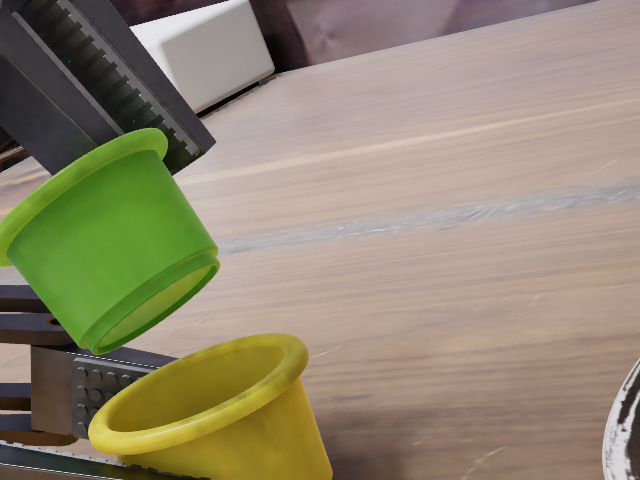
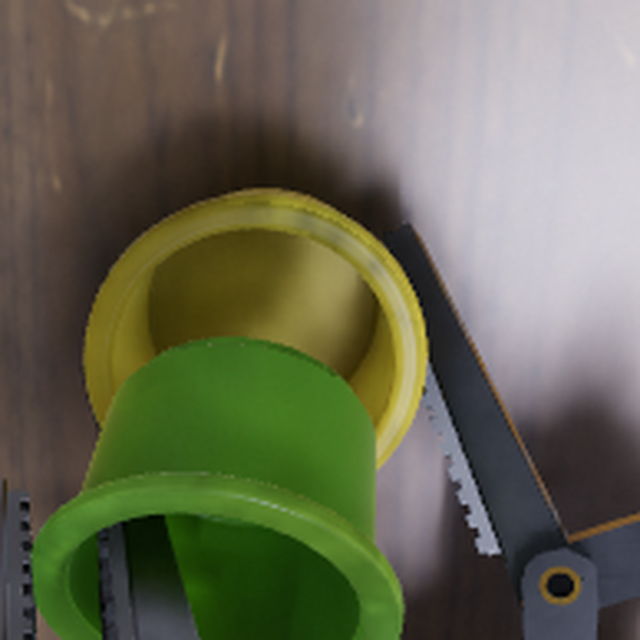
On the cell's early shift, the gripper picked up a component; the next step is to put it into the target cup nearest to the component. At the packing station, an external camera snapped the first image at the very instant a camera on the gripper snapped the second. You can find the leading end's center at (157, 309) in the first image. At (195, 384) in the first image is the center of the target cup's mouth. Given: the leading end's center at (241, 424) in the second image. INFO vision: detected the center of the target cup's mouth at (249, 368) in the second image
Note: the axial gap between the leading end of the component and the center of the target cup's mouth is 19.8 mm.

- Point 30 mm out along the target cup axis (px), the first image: (145, 269)
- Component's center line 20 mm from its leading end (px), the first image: (108, 240)
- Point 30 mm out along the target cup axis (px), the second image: (237, 438)
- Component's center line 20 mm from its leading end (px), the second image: (223, 528)
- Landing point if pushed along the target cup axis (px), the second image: (249, 379)
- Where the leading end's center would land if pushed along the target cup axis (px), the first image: (190, 384)
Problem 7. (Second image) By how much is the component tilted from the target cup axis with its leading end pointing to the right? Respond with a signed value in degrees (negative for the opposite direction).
0
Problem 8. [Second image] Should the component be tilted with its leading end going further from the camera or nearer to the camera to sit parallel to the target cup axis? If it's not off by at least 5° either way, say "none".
Further
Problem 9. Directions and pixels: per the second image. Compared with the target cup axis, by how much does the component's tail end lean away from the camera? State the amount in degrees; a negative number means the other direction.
26
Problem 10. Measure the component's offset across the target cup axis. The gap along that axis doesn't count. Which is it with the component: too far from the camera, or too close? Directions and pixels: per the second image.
Too far from the camera, 2 mm.
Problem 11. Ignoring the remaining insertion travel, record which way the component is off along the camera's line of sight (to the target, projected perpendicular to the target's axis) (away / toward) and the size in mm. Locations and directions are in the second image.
Away, 2 mm
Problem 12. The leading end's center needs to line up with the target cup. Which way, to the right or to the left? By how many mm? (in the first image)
1 mm right
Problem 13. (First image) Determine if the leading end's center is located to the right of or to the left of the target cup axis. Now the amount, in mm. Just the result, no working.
1 mm left
